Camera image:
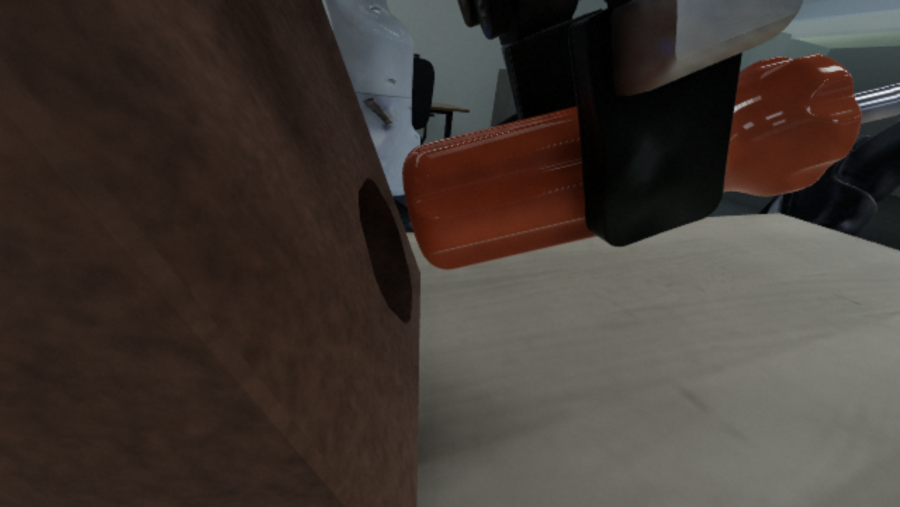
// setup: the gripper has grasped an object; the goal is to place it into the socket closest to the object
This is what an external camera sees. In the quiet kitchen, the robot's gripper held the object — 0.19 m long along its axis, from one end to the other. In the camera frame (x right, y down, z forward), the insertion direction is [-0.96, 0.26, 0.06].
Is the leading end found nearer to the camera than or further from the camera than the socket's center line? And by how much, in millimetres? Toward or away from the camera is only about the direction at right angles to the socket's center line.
0 mm
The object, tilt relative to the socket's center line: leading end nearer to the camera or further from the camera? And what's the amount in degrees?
1° nearer
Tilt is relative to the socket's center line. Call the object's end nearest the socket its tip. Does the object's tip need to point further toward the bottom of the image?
Yes
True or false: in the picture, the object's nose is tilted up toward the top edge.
True
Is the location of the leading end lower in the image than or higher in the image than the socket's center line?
Higher
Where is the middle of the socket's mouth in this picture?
(389, 250)
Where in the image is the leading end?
(413, 214)
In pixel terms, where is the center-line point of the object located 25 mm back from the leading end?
(519, 189)
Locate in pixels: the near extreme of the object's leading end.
(405, 213)
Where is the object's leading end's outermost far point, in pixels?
(419, 214)
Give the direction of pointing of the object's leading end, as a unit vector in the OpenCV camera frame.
[-0.97, 0.23, 0.03]
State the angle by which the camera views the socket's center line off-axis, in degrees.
77
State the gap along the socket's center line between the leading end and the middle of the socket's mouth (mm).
8
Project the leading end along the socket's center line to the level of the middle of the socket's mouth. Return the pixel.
(381, 223)
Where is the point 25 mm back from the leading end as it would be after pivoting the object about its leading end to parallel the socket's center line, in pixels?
(518, 185)
